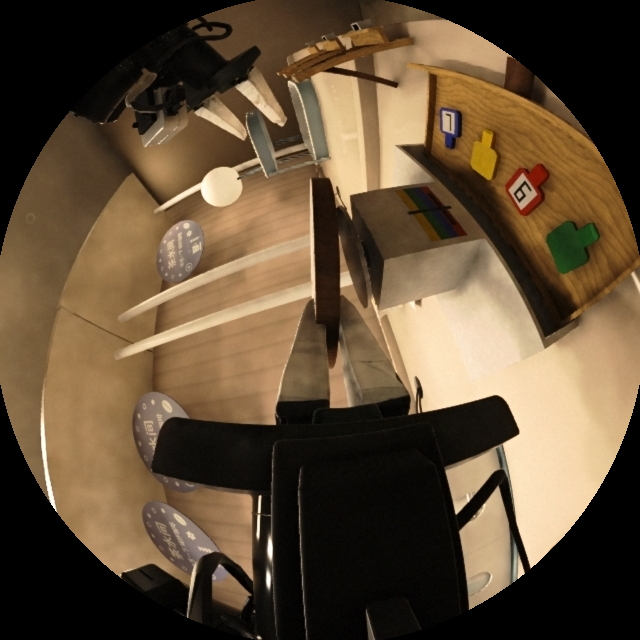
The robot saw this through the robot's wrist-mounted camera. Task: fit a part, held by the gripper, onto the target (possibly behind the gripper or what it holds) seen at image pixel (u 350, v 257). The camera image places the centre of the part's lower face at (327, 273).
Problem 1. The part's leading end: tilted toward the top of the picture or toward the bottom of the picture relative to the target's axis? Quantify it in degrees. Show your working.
Leading end at (327, 273)
10 mm back along its center line: (313, 273)
If it were straight, that would be at (314, 277)
The difference has a component of 3.5 px toward the top of the picture
At about 1.37 px/mm, that's 3.5 / 1.37 = 2.6 mm
Its back end leans asin(2.6 / 10) = 15° that way, so its leading end points toward the bottom of the picture
Answer: 15° down
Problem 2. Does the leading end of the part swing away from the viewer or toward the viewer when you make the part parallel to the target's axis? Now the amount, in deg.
4° toward
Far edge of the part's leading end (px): (322, 272)
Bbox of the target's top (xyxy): [335, 206, 367, 309]
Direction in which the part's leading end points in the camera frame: [1.00, -0.03, 0.04]
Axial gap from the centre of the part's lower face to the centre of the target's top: 19.2 mm
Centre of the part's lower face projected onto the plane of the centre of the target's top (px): (352, 266)
